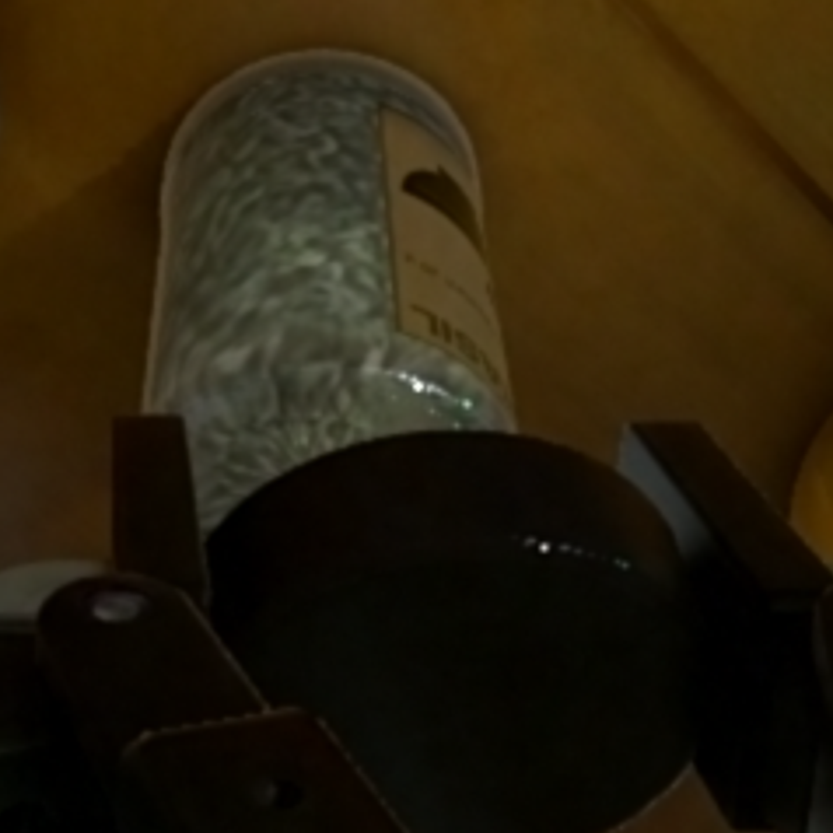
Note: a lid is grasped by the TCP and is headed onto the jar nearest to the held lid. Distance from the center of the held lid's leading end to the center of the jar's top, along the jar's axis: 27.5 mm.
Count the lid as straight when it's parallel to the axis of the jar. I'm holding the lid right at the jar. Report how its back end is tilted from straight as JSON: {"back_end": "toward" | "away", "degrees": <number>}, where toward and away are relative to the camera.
{"back_end": "away", "degrees": 4}

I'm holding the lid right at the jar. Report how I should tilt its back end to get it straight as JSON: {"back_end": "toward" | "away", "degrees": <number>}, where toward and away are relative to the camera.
{"back_end": "toward", "degrees": 4}

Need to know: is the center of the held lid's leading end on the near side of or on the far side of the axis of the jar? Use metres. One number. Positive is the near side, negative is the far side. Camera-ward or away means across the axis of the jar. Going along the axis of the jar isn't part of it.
0.015

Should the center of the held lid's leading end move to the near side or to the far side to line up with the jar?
Far side
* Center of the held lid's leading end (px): (428, 611)
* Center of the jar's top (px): (327, 533)
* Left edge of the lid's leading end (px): (179, 632)
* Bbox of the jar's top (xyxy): [126, 372, 534, 674]
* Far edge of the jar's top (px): (338, 675)
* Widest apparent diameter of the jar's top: 408 px
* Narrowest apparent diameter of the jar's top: 301 px
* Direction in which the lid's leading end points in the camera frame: [0.01, -0.61, 0.79]
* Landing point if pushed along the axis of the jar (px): (410, 418)
